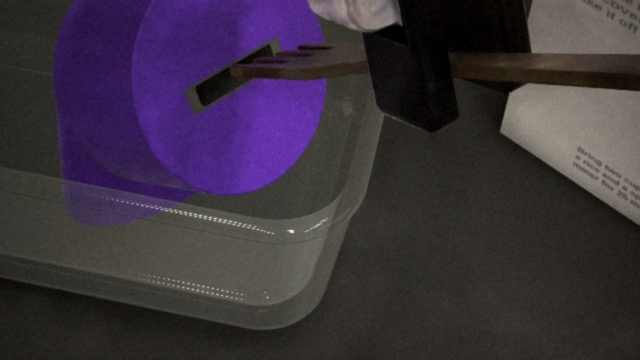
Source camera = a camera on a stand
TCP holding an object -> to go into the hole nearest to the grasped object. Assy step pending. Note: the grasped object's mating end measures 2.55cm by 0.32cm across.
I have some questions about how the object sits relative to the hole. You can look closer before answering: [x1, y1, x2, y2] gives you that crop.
[160, 0, 520, 360]
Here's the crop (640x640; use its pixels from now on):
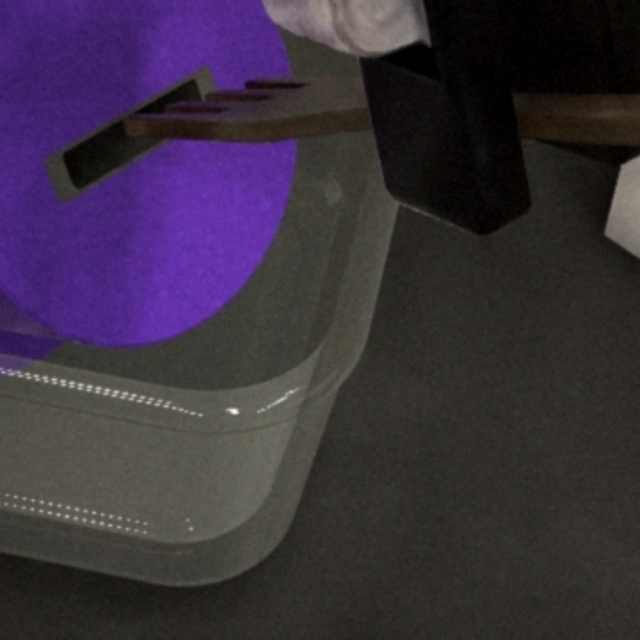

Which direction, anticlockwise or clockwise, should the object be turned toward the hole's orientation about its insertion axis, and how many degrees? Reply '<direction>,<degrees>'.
anticlockwise,9.6

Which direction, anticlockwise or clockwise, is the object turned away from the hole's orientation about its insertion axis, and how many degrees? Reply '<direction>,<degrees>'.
clockwise,9.6

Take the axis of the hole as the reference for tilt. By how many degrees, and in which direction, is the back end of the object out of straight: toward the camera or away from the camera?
11.1°, toward the camera

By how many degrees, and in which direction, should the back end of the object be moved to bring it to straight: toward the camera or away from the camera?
11.1°, away from the camera

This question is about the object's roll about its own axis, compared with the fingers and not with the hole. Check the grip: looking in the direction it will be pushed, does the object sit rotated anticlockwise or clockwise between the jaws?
It sits rotated clockwise between the jaws.

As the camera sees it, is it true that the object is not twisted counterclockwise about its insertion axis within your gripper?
Yes

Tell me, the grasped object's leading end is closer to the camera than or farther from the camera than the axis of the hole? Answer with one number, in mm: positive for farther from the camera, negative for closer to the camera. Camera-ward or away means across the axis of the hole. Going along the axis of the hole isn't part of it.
-1.9

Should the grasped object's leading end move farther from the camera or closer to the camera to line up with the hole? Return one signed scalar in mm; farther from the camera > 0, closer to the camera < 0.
+1.9

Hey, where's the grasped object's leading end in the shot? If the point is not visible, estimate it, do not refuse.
[194, 106]

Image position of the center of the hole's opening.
[136, 133]

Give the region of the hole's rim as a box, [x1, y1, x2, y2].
[61, 77, 207, 192]

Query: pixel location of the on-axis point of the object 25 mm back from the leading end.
[273, 108]

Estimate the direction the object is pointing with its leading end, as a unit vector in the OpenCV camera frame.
[-0.49, -0.09, 0.87]

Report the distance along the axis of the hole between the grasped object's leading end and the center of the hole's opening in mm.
17.1 mm

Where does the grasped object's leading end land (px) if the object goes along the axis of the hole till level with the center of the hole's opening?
[127, 104]
